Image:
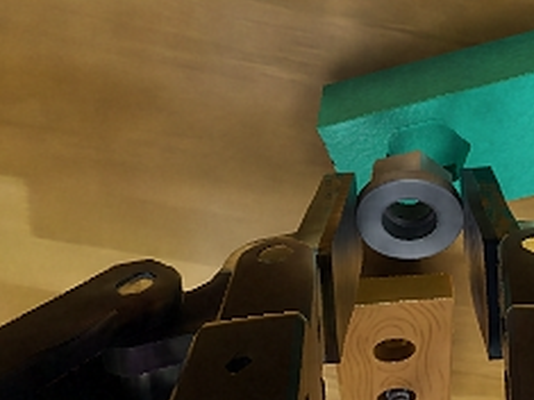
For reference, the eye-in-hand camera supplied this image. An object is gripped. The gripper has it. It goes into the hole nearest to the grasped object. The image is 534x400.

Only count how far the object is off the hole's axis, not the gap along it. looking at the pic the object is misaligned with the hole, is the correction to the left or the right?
to the right

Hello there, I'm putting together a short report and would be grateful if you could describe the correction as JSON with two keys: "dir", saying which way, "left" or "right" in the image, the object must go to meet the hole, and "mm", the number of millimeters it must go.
{"dir": "right", "mm": 5.1}

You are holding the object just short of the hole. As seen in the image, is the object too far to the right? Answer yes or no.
No

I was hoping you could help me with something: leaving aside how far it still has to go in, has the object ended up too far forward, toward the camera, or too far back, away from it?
forward

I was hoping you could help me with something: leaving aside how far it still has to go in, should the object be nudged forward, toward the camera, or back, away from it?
back
